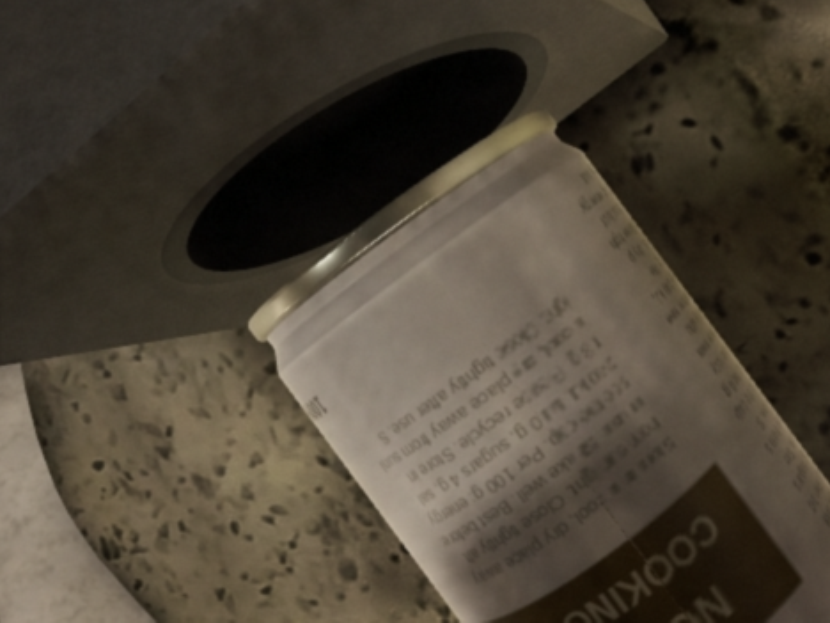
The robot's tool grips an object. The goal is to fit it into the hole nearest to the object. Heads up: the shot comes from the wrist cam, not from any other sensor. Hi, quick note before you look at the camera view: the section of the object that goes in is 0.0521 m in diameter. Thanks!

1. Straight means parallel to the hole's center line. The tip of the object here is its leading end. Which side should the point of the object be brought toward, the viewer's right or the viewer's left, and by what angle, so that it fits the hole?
The viewer's right, 5°
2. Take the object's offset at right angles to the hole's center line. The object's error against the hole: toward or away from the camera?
Away
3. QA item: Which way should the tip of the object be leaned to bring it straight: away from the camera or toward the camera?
The tip should be leaned 11° away from the camera.
